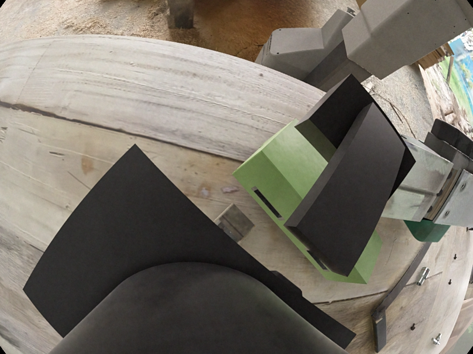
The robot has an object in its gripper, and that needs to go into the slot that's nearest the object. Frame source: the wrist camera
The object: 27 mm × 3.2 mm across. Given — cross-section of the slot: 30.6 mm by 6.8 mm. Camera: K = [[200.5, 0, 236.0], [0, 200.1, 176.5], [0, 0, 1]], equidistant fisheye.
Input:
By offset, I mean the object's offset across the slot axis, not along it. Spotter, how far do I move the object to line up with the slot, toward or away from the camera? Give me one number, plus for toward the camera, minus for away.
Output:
+11 mm
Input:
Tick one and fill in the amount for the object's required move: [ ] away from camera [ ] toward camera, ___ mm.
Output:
Toward camera, 11 mm
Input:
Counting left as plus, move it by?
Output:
-9 mm
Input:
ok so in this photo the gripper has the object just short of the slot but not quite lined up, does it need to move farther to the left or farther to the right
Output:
farther to the right
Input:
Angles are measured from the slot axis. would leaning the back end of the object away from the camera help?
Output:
no
